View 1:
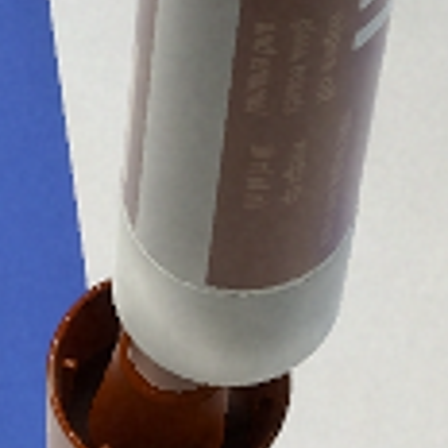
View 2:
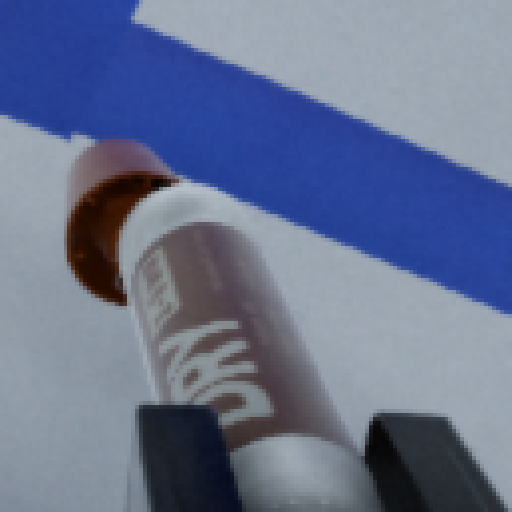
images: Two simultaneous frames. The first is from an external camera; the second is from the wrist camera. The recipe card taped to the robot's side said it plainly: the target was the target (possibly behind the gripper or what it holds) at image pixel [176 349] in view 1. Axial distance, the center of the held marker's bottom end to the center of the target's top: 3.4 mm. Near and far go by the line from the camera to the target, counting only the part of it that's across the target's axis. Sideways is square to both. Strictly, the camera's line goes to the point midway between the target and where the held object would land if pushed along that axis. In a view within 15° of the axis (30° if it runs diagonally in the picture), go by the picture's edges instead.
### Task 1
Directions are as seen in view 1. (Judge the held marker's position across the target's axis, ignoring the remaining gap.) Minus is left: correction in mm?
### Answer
-2.3 mm
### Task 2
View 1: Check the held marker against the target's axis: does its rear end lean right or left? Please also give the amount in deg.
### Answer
left, 3.5°
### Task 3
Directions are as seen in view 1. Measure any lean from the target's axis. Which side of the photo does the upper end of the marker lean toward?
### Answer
The left.
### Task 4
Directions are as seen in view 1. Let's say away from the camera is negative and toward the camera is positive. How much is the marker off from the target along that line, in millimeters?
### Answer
-5.0 mm
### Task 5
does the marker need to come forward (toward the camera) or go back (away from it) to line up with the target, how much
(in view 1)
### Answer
forward, 5.0 mm
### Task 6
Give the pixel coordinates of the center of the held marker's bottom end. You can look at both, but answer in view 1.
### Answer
[227, 282]
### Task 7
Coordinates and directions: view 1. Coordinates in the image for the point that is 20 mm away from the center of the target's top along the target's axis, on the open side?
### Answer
[206, 240]
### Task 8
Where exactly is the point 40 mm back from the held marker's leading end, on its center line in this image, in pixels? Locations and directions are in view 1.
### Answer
[259, 39]
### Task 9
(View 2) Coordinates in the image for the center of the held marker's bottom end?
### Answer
[185, 248]
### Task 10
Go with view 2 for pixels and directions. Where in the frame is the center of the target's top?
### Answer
[141, 253]
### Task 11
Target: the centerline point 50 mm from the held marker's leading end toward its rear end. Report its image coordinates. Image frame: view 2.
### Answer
[237, 393]
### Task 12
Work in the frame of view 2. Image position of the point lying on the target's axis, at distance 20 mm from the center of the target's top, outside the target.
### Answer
[163, 309]
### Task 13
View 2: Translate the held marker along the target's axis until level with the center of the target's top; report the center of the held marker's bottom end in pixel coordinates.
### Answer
[181, 239]
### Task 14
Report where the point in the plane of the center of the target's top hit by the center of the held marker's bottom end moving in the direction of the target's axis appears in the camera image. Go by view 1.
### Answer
[221, 300]
